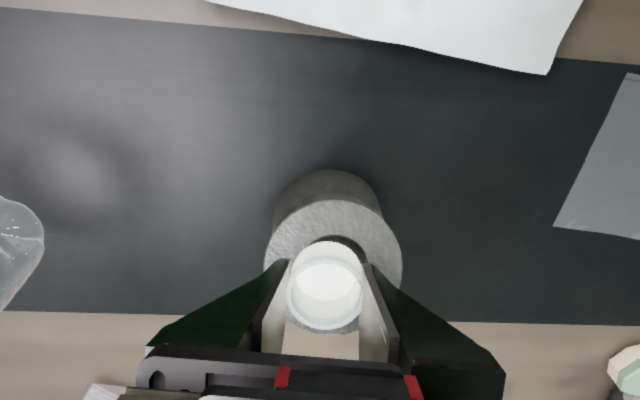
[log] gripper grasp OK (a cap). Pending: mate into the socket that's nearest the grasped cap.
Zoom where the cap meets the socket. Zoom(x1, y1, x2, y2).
zoom(240, 170, 410, 340)
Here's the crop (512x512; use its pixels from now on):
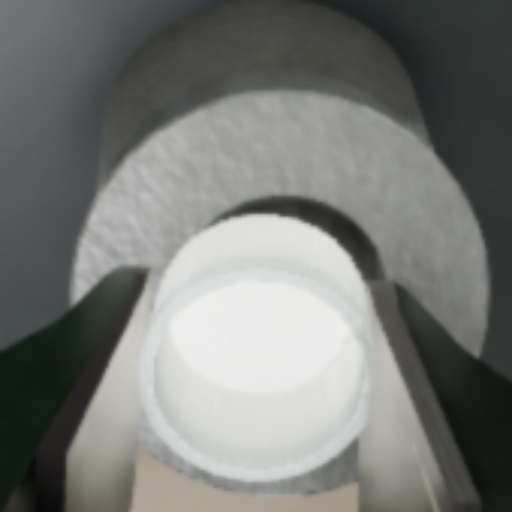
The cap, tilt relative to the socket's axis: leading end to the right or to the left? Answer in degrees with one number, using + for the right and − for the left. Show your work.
Leading end at [261, 306]
20 mm back along its center line: [258, 373]
If it were straight, that would be at [265, 353]
The difference has a component of 8.5 px to the left
At about 7.46 px/mm, that's 8.5 / 7.46 = 1.1 mm
Its tail end leans asin(1.1 / 20) = 3° that way, so its leading end points to the right
So: 3
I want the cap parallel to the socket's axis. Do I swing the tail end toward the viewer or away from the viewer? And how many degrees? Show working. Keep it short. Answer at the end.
If it were straight, the cap would be seen about 18° from end-on
It's seen about 26° from end-on
Its tail end leans 26 - 18 = 8° away from the viewer, so its leading end points toward the viewer
So: Toward, 8 deg
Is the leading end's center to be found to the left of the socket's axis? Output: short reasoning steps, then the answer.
Leading end at [261, 306], socket at [280, 299]
Gap along the axis ≈ 3.5 mm
Pushed straight in, it lands at [260, 298]
Its miss has a component of 19.6 px to the left
Scale that way ≈ 6.49 px/mm
Offset = 19.6 / 6.49 = 3.0 mm
So: Yes
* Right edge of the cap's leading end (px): [366, 297]
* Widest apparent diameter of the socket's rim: 215 px
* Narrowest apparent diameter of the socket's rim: 202 px
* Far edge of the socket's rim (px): [291, 401]
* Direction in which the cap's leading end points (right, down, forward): [0.03, -0.27, 0.96]
